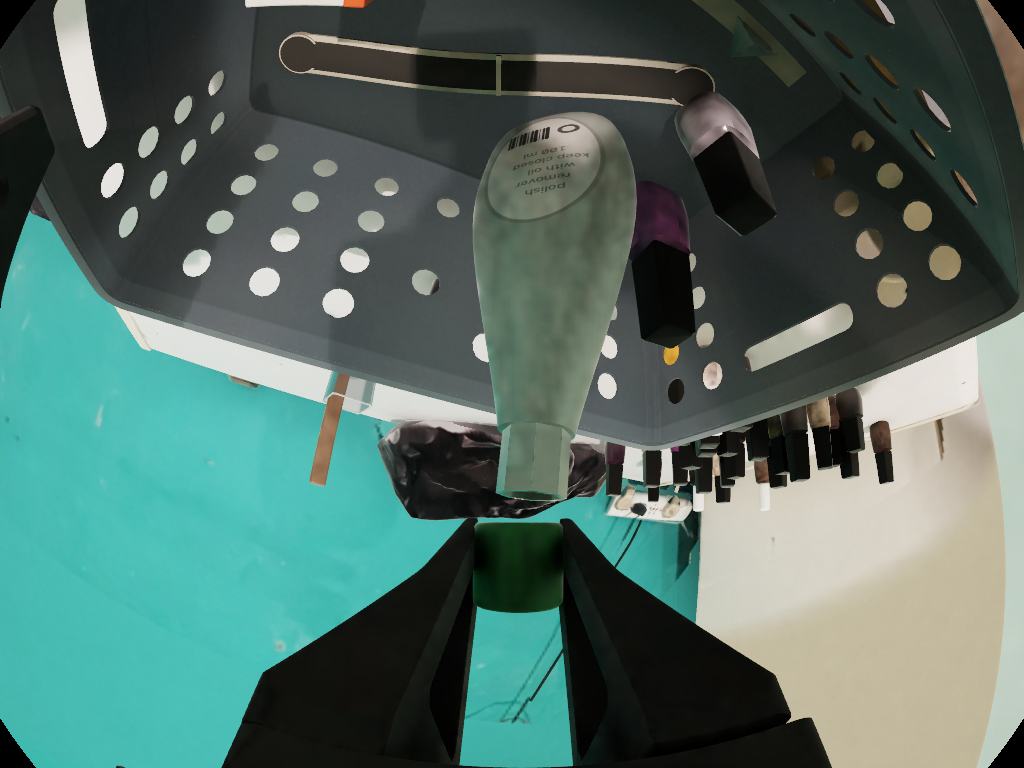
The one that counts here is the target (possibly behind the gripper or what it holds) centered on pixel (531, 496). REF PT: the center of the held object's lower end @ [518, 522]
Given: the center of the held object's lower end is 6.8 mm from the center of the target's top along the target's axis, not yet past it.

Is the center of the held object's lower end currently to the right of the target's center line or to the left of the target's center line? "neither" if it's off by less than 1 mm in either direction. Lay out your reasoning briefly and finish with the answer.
Leading end at [518, 522], target at [531, 496]
Gap along the axis ≈ 6.8 mm
Pushed straight on, it lands at [521, 496]
Its miss has a component of 10.0 px to the left
Scale that way ≈ 3.9 px/mm
Offset = 10.0 / 3.9 = 2.6 mm
So: left
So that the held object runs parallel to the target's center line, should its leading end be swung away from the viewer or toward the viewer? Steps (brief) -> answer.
If it were straight, the held object would be seen about 86° from end-on
It's seen about 90° from end-on
Its back end leans 90 - 86 = 4° away from the viewer, so its leading end points toward the viewer
So: away
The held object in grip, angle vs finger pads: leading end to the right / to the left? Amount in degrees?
0 degrees
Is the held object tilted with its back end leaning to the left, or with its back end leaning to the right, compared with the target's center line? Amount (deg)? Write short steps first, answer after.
Leading end at [518, 522]
20 mm back along its center line: [517, 598]
If it were straight, that would be at [510, 598]
The difference has a component of 6.9 px to the right
At about 3.97 px/mm, that's 6.9 / 3.97 = 1.7 mm
Its back end leans asin(1.7 / 20) = 5° that way, so its leading end points to the left
So: 5 degrees right
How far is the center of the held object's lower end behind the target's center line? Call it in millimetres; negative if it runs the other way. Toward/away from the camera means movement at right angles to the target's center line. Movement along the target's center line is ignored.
+2.6
